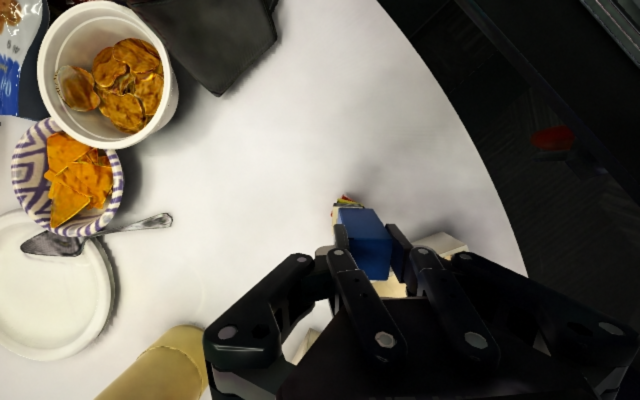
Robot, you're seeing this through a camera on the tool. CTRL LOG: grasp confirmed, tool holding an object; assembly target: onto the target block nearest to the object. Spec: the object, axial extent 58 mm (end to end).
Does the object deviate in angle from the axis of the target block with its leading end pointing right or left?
left
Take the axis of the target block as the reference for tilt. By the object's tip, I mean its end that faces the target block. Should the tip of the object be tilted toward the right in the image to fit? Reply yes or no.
yes
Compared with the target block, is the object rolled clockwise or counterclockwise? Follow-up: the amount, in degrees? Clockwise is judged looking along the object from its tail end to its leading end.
clockwise, 1°
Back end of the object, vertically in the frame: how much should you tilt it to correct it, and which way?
11°, up
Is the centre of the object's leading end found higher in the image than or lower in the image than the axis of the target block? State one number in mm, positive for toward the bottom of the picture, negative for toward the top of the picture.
-4.0
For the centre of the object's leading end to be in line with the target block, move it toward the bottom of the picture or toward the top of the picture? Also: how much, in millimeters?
down, 4.0 mm
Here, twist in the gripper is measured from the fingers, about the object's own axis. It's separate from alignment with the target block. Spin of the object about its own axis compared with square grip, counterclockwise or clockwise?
clockwise
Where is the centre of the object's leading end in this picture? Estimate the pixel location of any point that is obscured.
(354, 224)
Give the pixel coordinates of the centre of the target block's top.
(347, 221)
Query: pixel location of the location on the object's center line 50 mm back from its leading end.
(365, 253)
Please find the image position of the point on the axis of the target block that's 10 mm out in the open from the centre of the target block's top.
(347, 223)
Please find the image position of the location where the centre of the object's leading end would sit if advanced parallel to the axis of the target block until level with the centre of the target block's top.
(352, 217)
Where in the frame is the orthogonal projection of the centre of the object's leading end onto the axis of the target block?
(348, 228)
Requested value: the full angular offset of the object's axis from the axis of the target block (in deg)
12°
